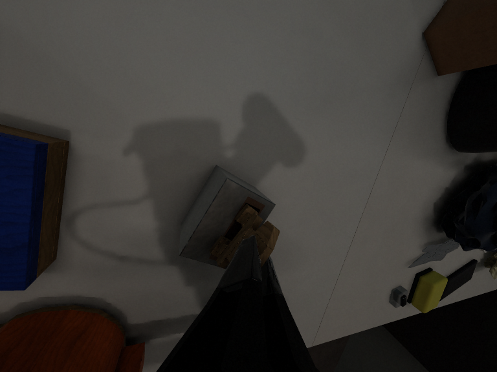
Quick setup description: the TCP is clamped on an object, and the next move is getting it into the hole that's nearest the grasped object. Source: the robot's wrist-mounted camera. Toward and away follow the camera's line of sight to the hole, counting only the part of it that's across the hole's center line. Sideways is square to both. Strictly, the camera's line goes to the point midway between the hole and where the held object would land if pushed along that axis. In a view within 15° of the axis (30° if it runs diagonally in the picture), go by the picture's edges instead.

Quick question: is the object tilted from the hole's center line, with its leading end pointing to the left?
Yes
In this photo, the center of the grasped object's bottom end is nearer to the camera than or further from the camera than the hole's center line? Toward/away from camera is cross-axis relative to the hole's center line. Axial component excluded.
Nearer
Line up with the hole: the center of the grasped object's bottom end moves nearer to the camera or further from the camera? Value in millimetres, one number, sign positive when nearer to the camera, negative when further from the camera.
-6
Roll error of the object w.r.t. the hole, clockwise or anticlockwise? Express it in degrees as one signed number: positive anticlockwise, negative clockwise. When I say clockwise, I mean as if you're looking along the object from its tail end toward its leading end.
-9
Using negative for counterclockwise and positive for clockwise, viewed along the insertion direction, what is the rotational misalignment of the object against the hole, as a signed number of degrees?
+9°
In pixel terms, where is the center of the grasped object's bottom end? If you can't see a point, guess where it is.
[232, 229]
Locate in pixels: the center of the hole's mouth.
[237, 231]
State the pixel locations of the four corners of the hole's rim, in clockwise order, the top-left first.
[246, 202], [260, 209], [229, 258], [213, 253]
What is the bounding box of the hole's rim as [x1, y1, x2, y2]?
[213, 202, 260, 258]
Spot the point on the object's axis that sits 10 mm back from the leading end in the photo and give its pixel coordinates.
[237, 236]
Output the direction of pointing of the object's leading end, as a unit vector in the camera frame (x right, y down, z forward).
[-0.39, -0.26, 0.88]
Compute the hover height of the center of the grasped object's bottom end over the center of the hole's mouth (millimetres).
3
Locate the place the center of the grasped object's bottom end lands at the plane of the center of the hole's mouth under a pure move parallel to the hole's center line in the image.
[231, 227]
